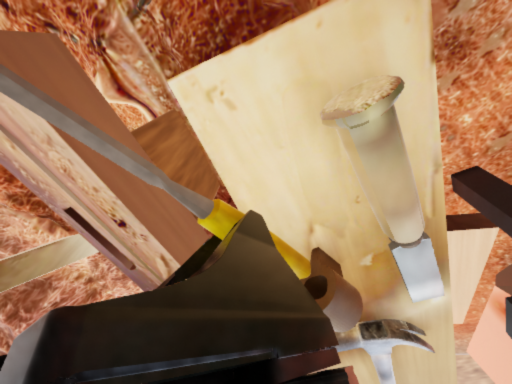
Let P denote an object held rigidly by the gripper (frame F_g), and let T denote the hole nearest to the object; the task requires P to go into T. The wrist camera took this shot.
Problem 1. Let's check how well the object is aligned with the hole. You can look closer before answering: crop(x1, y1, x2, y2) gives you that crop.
crop(260, 240, 360, 340)
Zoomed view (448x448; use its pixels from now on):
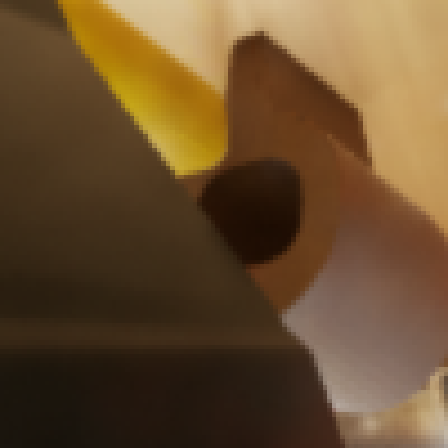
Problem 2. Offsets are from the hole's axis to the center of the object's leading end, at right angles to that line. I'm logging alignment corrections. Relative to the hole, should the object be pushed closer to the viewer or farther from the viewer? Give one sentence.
It should be pushed closer to the viewer.
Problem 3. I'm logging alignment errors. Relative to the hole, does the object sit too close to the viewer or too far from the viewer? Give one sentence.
It sits too far from the viewer.
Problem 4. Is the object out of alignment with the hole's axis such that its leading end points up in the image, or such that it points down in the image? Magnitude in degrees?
Up, 2.5°
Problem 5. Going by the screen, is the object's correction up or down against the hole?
The correction is down on the screen.
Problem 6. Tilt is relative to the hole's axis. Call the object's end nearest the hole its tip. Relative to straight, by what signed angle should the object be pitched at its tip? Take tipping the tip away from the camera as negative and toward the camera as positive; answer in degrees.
+15.2°
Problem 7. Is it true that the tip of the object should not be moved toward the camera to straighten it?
No
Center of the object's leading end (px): (190, 139)
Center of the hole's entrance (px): (245, 213)
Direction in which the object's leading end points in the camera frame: [0.64, 0.53, 0.56]
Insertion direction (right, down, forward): [0.73, 0.60, 0.31]
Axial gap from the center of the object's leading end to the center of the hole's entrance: 13 mm
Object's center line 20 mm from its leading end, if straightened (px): (122, 88)
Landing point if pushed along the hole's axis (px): (232, 169)
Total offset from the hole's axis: 11 mm
